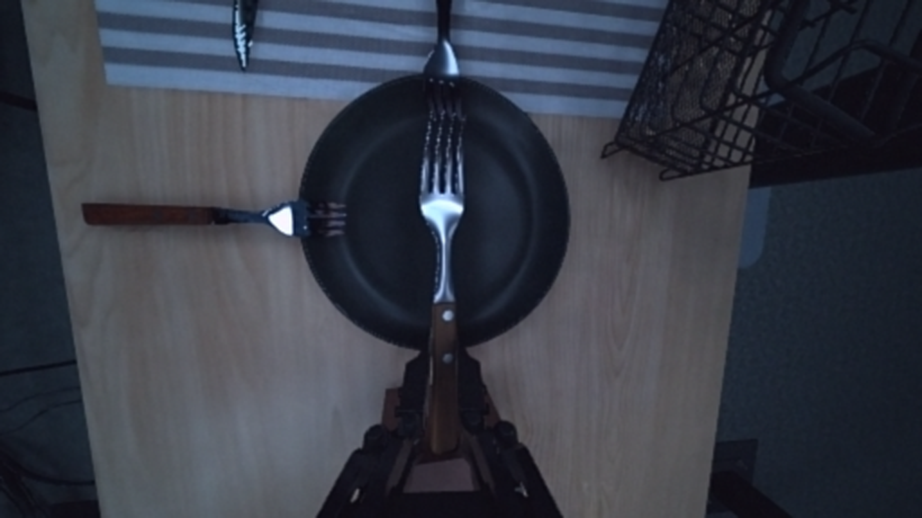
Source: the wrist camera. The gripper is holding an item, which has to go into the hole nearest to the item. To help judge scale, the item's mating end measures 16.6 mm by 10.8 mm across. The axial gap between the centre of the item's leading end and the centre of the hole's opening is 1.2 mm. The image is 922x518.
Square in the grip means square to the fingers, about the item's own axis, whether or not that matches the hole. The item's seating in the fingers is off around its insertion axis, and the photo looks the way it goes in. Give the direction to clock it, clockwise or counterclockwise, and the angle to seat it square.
clockwise, 14°
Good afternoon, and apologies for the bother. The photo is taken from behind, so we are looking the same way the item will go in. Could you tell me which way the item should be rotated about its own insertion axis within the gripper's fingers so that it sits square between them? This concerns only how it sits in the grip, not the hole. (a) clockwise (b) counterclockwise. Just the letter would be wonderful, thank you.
a
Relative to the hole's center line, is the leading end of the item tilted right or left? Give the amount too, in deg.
0°
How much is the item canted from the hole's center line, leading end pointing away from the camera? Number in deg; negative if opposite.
0
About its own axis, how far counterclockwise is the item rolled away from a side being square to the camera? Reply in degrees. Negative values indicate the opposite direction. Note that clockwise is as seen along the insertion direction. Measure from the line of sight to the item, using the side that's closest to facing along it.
13
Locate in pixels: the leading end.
(443, 446)
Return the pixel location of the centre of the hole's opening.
(445, 444)
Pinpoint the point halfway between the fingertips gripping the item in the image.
(444, 328)
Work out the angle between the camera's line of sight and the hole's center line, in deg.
49
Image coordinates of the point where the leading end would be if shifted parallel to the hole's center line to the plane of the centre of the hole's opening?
(443, 447)
